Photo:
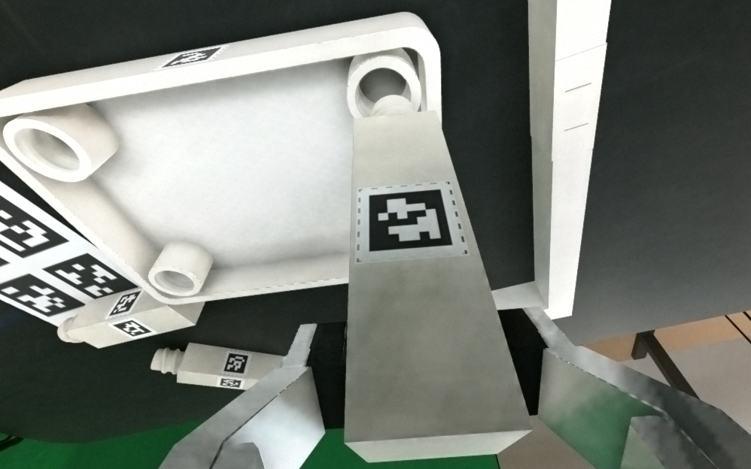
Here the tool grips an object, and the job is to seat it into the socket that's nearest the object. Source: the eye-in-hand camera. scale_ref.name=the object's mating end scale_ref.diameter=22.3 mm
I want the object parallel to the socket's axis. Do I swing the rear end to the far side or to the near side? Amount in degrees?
Near side, 6°
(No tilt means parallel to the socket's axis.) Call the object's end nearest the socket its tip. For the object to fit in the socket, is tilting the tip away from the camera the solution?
Yes
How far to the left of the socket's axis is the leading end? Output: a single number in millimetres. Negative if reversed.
-3
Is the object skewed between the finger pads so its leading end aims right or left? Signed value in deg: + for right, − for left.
0
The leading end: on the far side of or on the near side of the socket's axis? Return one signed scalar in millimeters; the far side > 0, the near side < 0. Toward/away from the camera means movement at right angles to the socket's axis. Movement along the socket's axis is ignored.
8
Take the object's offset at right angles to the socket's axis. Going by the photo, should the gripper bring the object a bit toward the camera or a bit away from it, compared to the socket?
A bit toward the camera, 8 mm.
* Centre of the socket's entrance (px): [383, 98]
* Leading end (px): [392, 115]
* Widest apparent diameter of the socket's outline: 57 px
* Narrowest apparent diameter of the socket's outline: 55 px
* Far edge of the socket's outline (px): [387, 124]
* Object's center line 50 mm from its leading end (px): [401, 190]
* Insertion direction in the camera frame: [-0.05, -0.69, 0.72]
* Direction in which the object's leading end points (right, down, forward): [-0.05, -0.76, 0.65]
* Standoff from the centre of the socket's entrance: 2 mm
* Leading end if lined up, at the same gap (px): [383, 100]
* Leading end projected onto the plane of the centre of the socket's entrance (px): [392, 113]
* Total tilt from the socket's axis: 6°
